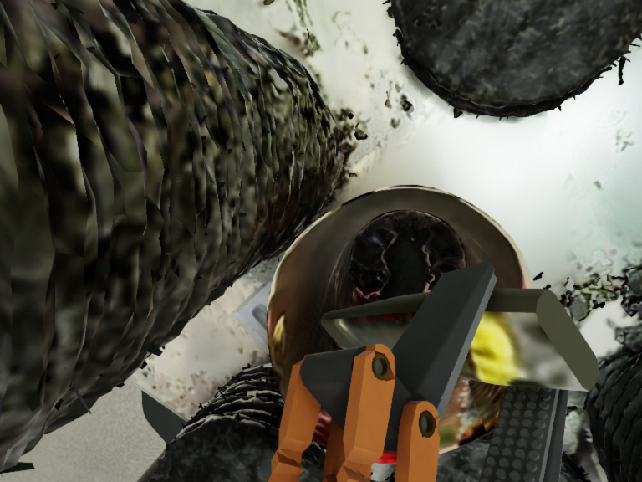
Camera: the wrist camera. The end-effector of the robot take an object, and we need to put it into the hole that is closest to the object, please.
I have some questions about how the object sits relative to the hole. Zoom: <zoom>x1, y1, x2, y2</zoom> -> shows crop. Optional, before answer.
<zoom>210, 200, 450, 440</zoom>
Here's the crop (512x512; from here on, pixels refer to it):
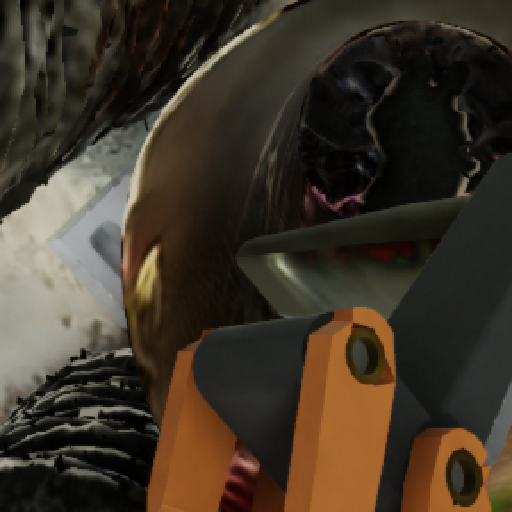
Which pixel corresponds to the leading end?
(268, 278)
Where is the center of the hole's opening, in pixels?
(123, 256)
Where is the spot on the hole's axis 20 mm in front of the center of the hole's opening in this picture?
(136, 255)
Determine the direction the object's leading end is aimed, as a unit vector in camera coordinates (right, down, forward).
[-0.49, 0.17, 0.85]
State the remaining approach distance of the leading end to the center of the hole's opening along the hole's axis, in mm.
Can't tell exactly at this size: probably 109 to 149 mm. A closer look would help.
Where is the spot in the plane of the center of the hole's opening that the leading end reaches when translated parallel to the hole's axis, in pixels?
(137, 279)
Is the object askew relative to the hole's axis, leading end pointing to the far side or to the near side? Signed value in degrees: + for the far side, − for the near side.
-5
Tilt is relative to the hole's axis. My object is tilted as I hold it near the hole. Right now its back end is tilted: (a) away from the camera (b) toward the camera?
a
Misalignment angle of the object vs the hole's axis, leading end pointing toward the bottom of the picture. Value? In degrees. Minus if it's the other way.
-2
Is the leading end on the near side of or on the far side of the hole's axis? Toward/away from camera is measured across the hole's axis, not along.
Far side
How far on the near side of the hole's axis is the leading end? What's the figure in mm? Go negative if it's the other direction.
-6.5
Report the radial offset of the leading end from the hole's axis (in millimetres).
12.6
